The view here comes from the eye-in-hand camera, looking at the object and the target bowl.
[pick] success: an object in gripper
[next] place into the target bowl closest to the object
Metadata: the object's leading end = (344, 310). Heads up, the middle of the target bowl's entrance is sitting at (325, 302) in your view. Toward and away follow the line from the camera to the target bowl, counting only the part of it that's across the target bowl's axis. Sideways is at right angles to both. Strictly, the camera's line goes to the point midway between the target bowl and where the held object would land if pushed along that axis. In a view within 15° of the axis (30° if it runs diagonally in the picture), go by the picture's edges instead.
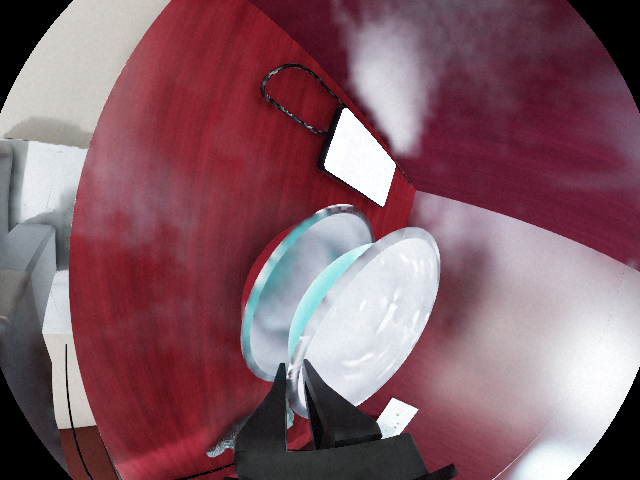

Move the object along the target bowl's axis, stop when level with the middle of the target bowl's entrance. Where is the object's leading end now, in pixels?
(326, 300)

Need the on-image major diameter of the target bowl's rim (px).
181 px

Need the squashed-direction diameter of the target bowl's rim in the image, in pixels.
93 px

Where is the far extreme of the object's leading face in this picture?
(367, 324)

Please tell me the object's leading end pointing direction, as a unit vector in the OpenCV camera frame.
[-0.61, -0.27, 0.75]

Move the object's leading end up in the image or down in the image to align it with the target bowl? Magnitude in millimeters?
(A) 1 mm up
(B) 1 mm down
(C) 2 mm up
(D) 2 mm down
D

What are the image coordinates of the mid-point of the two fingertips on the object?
(293, 366)

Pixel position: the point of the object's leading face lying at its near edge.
(310, 290)

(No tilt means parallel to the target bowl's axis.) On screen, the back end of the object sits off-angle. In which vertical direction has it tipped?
Down

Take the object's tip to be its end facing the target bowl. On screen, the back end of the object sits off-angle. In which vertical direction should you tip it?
Up

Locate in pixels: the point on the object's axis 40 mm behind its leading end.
(377, 332)

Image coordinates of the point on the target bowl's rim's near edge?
(271, 271)

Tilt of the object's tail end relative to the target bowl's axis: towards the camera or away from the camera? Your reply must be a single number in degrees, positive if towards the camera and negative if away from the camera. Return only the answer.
12

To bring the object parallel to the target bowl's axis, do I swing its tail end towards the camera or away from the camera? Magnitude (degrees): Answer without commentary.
Away, 12°

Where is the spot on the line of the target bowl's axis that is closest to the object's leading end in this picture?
(343, 312)
